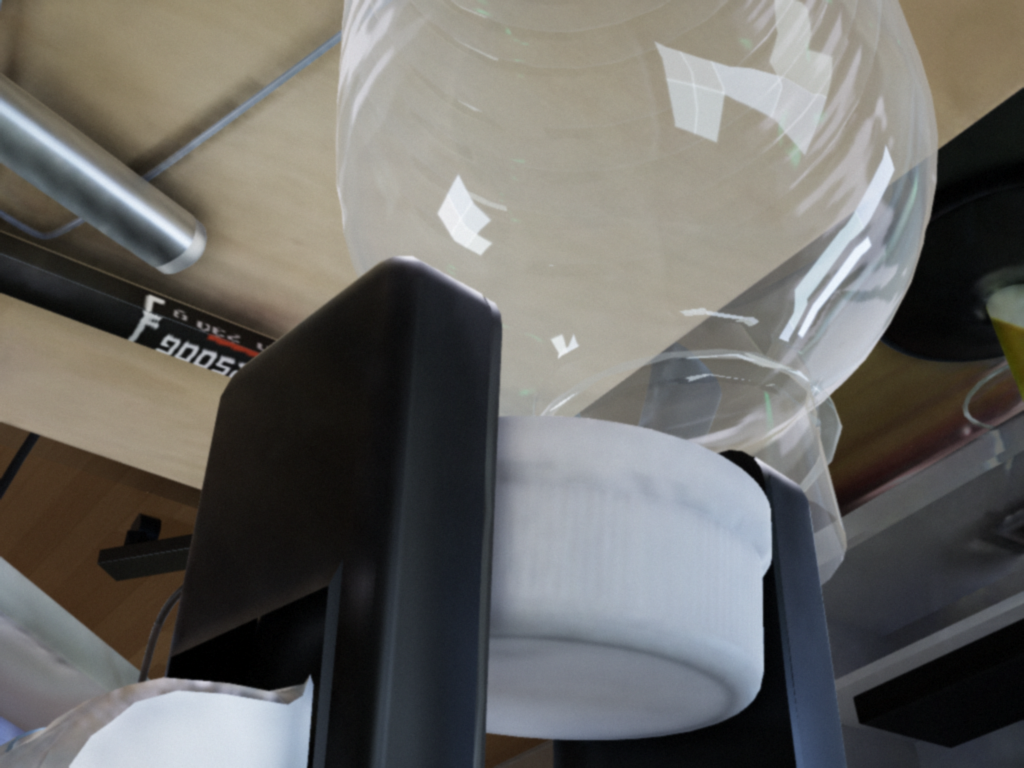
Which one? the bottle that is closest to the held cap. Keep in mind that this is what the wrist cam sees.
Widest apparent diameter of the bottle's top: 322 px
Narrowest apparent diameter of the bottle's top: 176 px
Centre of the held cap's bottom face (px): (555, 513)
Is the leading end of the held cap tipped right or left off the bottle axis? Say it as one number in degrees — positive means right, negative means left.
7.8
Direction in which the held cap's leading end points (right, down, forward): [0.07, -0.87, 0.50]
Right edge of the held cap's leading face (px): (770, 515)
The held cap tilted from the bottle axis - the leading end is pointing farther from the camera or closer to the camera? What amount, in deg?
7.2° closer
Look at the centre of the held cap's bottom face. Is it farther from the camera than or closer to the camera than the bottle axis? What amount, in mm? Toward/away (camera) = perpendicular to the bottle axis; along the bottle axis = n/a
17.7 mm closer
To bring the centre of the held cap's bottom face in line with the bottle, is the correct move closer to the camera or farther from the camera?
Farther
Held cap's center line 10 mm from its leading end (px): (547, 660)
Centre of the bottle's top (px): (681, 466)
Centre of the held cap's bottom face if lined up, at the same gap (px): (705, 614)
